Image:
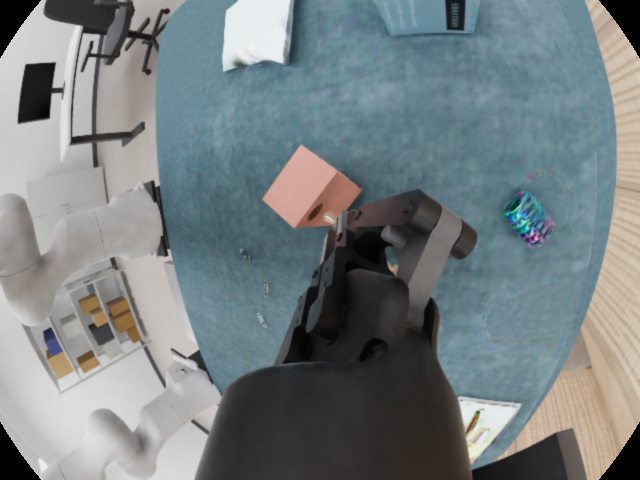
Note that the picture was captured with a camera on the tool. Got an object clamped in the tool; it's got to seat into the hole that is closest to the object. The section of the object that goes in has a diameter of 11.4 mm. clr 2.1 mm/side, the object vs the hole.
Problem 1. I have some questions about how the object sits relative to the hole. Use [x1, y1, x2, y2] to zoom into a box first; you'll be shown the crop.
[270, 160, 370, 260]
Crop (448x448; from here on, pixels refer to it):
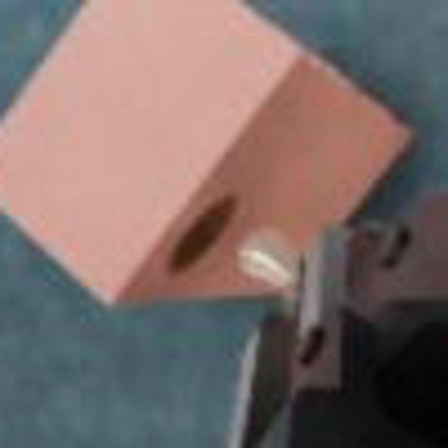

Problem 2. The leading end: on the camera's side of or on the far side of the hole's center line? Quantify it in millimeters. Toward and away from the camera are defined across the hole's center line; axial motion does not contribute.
Can't tell exactly from this view: somewhere between 4.0 mm to the camera's side and 8.0 mm to the far side. I'd look again from closer, or from another side.

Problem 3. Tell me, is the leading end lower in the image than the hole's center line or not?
no

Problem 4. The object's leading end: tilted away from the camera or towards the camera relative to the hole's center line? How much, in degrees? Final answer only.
away, 7°

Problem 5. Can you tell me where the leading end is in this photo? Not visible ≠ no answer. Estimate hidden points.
(249, 241)

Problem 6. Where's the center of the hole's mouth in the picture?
(202, 235)

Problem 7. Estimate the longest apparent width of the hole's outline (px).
95 px

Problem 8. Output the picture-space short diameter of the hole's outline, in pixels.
27 px

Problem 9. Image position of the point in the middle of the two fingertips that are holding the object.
(345, 331)

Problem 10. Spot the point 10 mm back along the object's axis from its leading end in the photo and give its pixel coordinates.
(295, 278)

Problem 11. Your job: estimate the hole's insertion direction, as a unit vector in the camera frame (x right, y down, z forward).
[-0.73, -0.65, 0.20]

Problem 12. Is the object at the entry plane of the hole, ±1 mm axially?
no

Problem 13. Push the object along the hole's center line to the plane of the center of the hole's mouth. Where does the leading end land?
(216, 214)

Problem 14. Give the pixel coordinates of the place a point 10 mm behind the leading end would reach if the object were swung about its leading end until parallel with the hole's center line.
(295, 281)
